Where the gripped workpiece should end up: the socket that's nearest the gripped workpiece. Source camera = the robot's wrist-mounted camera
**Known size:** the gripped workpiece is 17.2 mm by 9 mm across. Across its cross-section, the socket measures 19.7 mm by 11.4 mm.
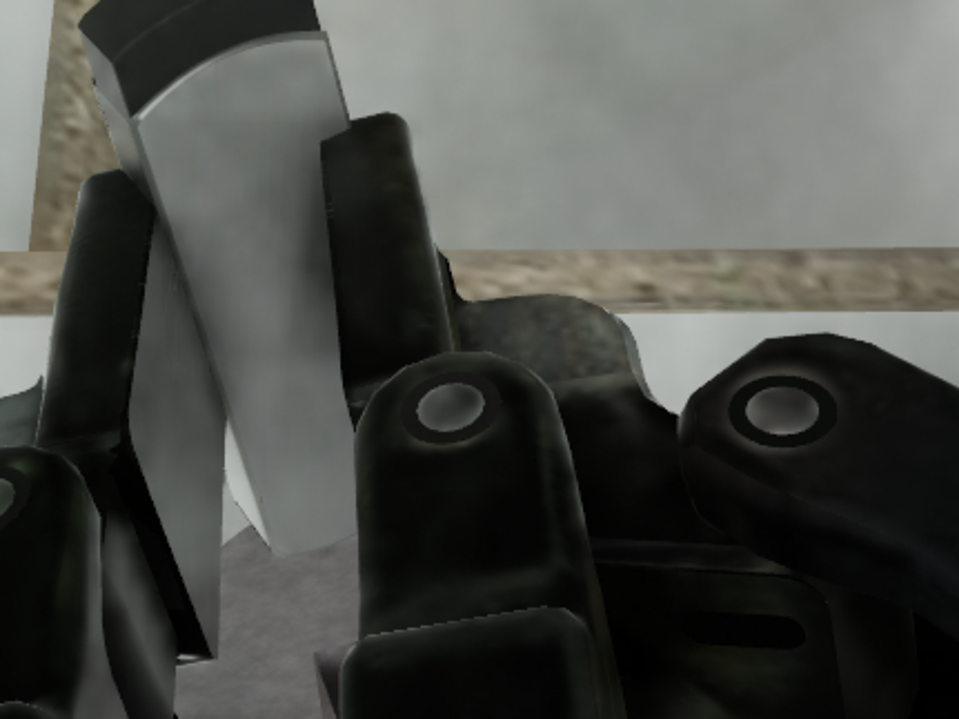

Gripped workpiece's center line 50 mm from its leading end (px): (202, 38)
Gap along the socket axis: 25.7 mm
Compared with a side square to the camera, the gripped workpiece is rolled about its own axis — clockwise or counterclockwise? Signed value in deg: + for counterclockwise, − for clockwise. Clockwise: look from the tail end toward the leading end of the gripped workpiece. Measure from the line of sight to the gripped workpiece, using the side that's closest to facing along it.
+15
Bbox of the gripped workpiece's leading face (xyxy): [250, 440, 438, 572]
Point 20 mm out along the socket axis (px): (369, 528)
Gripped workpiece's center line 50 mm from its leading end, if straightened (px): (193, 44)
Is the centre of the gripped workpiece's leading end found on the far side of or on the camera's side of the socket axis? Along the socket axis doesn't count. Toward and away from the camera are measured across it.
Camera's side
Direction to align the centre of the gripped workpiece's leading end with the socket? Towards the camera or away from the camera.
Away
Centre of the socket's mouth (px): (415, 671)
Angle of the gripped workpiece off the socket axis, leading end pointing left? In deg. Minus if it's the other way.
+1
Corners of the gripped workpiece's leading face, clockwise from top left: (250, 514), (392, 440), (438, 493), (292, 572)
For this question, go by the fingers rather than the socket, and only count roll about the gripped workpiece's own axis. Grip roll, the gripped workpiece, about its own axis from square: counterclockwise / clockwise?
Counterclockwise
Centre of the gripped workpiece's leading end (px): (343, 503)
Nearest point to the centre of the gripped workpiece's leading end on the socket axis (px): (355, 484)
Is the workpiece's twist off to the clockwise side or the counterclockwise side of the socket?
counterclockwise
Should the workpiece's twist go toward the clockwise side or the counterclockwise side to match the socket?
clockwise
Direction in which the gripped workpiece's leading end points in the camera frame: [0.24, 0.84, 0.50]
